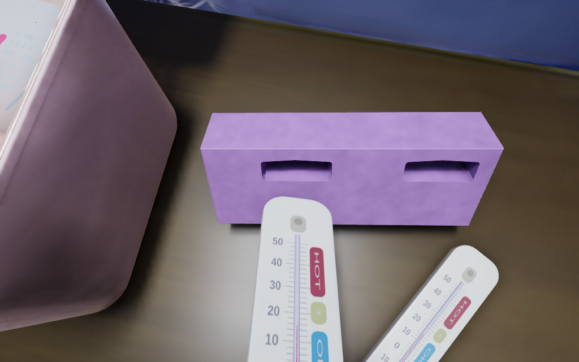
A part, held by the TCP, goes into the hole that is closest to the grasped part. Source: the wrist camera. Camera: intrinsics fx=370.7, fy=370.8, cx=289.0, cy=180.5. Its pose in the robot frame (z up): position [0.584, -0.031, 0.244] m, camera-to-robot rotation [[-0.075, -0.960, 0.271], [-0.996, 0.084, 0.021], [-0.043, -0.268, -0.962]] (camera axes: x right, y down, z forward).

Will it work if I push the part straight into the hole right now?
No. Roll the part 10 degrees counterclockwise, as seen from its rear end. Then guide it straight in.
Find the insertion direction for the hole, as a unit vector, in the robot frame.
[0.85, -0.08, -0.53]
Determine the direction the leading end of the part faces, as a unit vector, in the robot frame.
[0.85, -0.07, -0.53]
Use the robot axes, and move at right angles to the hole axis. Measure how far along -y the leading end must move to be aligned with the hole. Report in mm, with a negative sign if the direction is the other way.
-1
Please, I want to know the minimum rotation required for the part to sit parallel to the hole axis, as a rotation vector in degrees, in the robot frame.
[0, 0, -1]
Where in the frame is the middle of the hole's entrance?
(296, 170)
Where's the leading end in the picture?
(296, 203)
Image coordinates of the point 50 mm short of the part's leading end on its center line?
(295, 302)
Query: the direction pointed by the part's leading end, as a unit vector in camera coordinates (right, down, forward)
[0.02, -0.68, 0.73]
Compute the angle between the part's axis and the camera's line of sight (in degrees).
46 degrees
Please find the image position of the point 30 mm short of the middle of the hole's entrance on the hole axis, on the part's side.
(295, 214)
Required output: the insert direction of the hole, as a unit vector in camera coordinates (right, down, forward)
[0.03, -0.68, 0.73]
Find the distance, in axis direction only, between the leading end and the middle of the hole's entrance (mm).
23 mm
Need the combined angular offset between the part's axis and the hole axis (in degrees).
1 degree
